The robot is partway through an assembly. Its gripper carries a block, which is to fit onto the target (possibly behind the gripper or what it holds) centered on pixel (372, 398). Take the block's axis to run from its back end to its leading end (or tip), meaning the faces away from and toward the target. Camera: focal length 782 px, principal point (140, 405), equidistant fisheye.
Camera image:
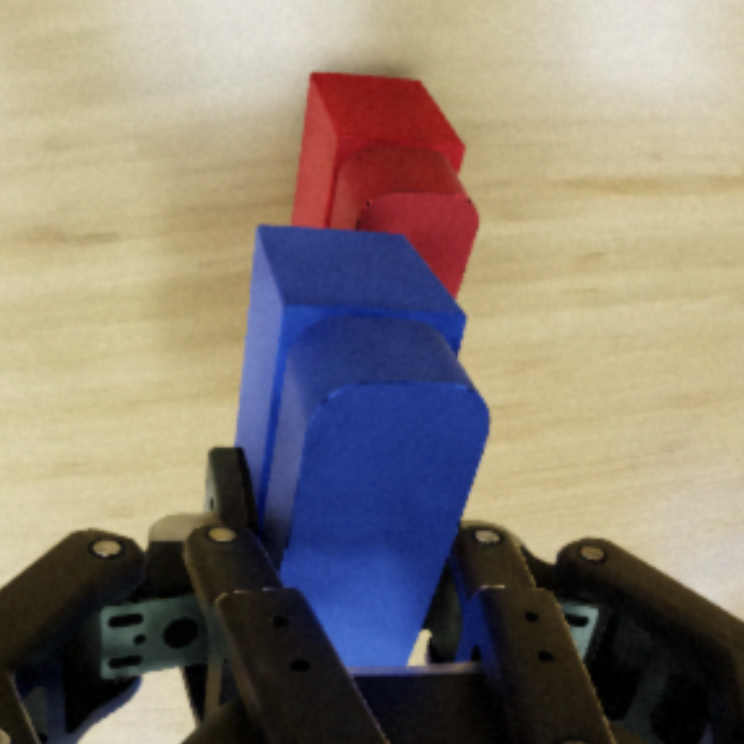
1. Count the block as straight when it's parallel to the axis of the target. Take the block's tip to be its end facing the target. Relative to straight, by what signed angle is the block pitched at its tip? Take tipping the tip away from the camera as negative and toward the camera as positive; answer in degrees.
-14°
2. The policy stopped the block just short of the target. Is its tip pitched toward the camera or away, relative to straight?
Its tip is pitched away from the camera.
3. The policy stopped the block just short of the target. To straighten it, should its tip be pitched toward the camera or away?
Its tip should be pitched toward the camera.
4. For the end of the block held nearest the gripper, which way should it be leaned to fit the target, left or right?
left
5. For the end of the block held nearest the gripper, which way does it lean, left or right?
right
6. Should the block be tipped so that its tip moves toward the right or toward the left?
Its tip should move toward the right.
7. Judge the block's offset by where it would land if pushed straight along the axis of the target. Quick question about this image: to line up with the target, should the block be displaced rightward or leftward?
It should be displaced rightward.
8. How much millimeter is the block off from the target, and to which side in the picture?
23.0 mm to the left
